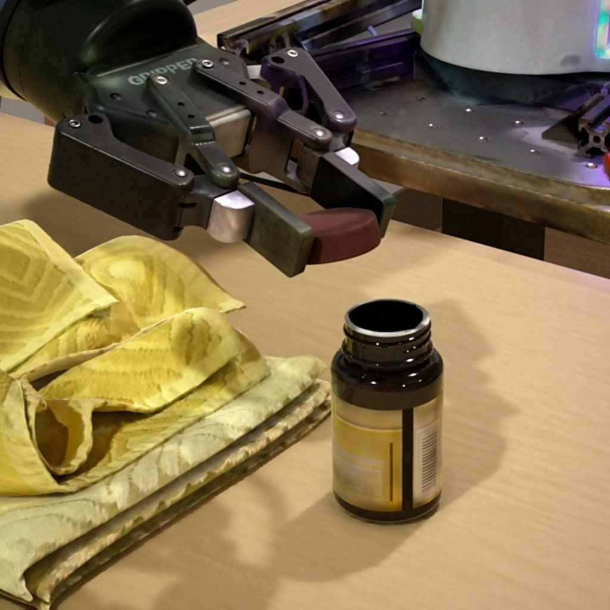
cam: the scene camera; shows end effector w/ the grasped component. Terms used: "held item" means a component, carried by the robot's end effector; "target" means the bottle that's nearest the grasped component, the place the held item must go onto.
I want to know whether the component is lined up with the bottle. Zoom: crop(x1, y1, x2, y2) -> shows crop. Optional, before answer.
crop(140, 210, 490, 560)
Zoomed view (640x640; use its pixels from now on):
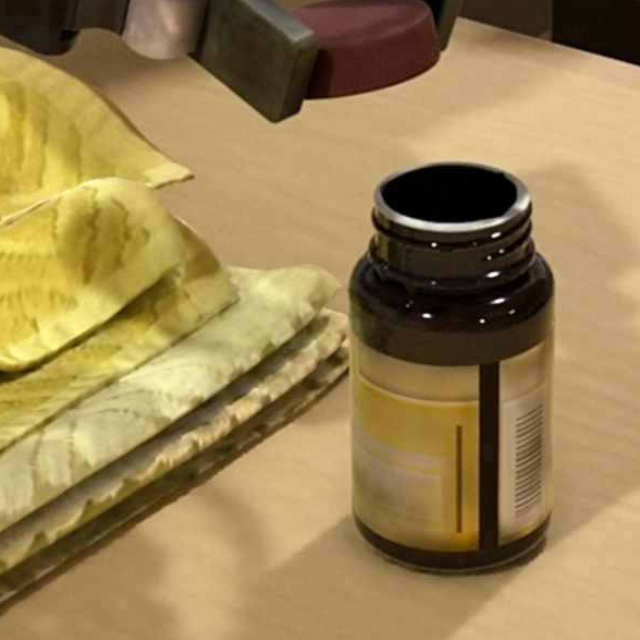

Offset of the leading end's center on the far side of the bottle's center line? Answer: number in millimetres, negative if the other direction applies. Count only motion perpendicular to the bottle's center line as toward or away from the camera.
-10.0

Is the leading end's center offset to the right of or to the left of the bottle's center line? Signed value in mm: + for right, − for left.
-23.0

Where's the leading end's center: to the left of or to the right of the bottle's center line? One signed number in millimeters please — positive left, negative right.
23.0

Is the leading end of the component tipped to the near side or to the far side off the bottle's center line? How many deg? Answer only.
7° to the near side

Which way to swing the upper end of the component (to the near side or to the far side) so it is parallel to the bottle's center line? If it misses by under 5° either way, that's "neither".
Near side
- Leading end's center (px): (345, 69)
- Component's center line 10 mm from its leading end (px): (338, 25)
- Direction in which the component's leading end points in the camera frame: [0.16, 0.94, 0.30]
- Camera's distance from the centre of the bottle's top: 66.9 cm
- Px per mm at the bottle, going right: 4.5
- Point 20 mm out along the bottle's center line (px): (451, 112)
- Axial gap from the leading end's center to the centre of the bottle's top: 34.9 mm
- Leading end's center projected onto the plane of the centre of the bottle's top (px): (348, 214)
